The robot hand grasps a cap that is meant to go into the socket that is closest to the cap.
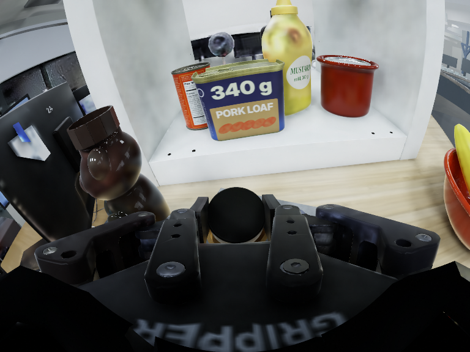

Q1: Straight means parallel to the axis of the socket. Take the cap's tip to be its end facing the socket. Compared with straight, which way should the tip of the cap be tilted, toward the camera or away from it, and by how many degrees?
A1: Toward the camera, 23°
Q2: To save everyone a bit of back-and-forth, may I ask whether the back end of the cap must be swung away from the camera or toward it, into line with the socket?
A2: Away
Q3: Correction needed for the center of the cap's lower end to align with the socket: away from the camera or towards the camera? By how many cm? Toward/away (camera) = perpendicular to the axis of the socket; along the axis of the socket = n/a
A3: Away, 0.3 cm
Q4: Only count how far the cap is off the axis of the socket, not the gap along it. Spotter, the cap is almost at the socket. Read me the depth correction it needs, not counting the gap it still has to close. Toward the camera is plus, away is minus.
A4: -3 mm
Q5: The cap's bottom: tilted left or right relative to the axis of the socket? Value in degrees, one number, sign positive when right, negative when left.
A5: -3
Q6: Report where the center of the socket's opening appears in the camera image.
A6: (237, 225)
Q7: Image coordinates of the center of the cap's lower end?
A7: (236, 220)
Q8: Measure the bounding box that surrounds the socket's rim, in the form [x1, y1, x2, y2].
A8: [209, 204, 266, 251]
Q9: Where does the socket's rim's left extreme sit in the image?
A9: (209, 232)
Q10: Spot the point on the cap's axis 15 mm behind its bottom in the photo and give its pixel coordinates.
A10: (236, 214)
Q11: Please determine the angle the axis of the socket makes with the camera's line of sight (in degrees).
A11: 37 degrees
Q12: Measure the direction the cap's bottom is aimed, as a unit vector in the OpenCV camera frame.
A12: [0.03, 0.48, 0.88]
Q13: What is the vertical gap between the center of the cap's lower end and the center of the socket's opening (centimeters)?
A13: 1.0 cm
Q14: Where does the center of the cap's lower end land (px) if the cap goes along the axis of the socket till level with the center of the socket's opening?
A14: (238, 229)
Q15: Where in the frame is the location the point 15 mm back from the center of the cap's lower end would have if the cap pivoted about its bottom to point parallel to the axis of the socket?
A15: (233, 206)
